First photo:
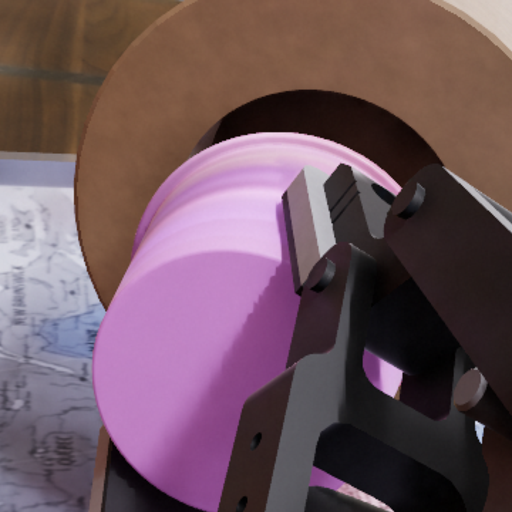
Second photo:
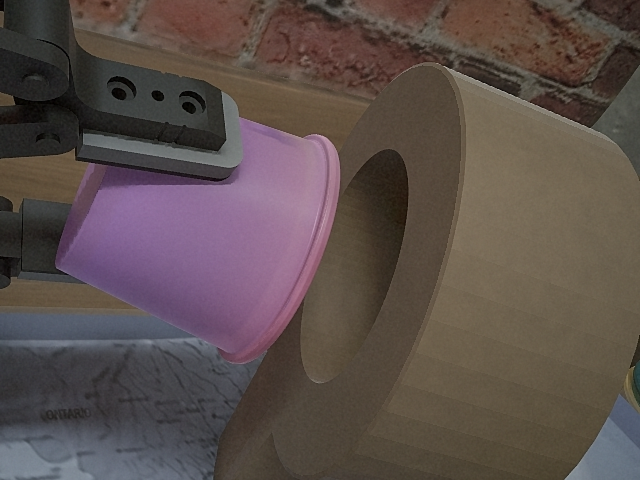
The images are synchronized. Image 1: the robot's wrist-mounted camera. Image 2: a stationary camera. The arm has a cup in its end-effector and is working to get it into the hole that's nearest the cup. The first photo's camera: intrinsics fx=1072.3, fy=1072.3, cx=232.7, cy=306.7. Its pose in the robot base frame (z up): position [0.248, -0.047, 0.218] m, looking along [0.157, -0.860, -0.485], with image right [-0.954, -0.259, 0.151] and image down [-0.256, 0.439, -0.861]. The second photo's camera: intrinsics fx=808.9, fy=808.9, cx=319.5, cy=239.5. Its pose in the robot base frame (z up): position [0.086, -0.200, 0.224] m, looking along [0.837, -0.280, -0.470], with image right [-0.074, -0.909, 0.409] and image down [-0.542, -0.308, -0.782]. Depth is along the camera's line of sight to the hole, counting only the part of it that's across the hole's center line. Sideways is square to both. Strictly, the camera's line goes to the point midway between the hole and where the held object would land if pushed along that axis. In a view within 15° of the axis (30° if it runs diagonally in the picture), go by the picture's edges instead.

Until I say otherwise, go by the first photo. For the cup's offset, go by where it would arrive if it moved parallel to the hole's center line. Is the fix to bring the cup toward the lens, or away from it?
Toward the lens, 4.5 mm.
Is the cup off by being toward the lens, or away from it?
Away from the lens, 4.5 mm.
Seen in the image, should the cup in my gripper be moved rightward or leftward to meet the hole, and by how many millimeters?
Rightward, 1.2 mm
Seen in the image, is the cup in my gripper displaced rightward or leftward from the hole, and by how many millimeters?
Leftward, 1.2 mm
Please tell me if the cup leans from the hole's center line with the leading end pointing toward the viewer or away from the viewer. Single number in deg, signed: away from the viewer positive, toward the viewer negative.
6
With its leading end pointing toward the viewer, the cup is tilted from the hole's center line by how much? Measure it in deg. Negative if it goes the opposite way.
-6
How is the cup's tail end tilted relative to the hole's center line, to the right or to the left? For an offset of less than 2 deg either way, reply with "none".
none
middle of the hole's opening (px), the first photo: (314, 235)
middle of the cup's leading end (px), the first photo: (282, 284)
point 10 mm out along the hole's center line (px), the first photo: (305, 252)
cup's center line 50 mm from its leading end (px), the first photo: (237, 380)
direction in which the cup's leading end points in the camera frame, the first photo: [0.20, -0.36, 0.91]
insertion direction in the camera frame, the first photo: [0.26, -0.44, 0.86]
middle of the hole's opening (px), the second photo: (349, 264)
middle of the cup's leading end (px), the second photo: (278, 249)
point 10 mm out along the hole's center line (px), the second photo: (316, 253)
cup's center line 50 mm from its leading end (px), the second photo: (108, 179)
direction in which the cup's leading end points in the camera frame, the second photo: [0.86, 0.36, 0.36]
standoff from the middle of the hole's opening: 0.0200 m
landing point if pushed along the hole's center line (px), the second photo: (342, 270)
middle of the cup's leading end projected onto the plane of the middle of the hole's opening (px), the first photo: (301, 248)
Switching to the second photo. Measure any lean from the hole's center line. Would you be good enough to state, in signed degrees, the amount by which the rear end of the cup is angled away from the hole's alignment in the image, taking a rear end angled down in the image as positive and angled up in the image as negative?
-4°
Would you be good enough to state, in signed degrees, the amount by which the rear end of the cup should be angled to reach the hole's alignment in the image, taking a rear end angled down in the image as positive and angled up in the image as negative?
+4°
